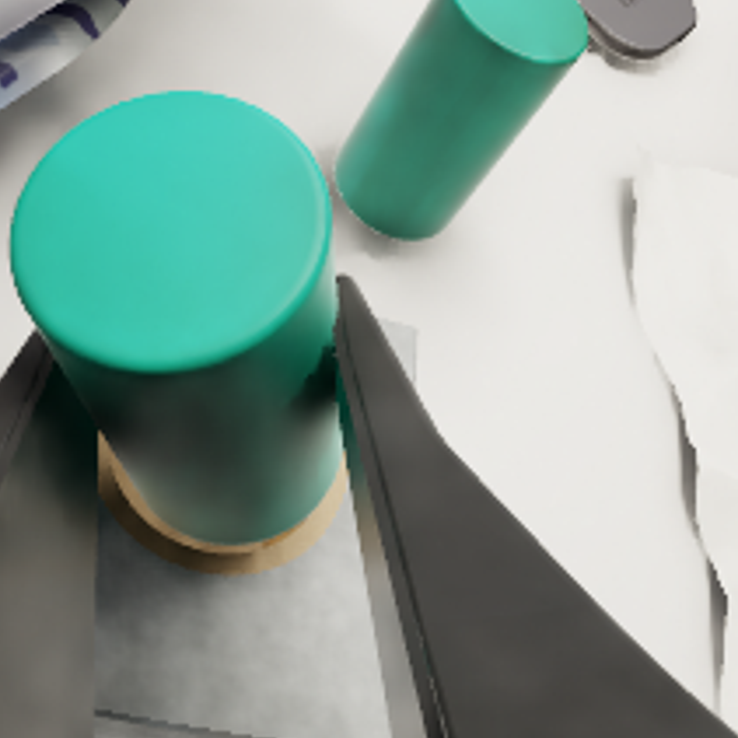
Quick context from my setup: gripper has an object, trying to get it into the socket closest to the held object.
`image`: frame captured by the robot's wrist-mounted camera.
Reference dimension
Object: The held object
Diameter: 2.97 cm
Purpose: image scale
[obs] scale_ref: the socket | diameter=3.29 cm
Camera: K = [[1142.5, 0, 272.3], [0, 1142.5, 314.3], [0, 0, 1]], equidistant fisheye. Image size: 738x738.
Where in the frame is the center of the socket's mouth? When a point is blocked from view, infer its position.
(220, 444)
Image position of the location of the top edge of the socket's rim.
(223, 343)
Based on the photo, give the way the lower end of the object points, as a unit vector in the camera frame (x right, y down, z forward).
[0.08, 0.43, 0.90]
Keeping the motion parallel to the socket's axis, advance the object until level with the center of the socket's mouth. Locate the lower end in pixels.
(220, 463)
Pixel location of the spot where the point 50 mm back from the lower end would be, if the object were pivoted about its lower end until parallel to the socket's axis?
(376, 247)
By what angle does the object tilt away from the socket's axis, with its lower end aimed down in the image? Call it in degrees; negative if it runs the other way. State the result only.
-5
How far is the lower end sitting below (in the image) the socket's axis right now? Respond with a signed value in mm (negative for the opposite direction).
3
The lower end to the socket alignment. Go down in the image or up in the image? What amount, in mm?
Up, 3 mm
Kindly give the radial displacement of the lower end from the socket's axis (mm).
3 mm
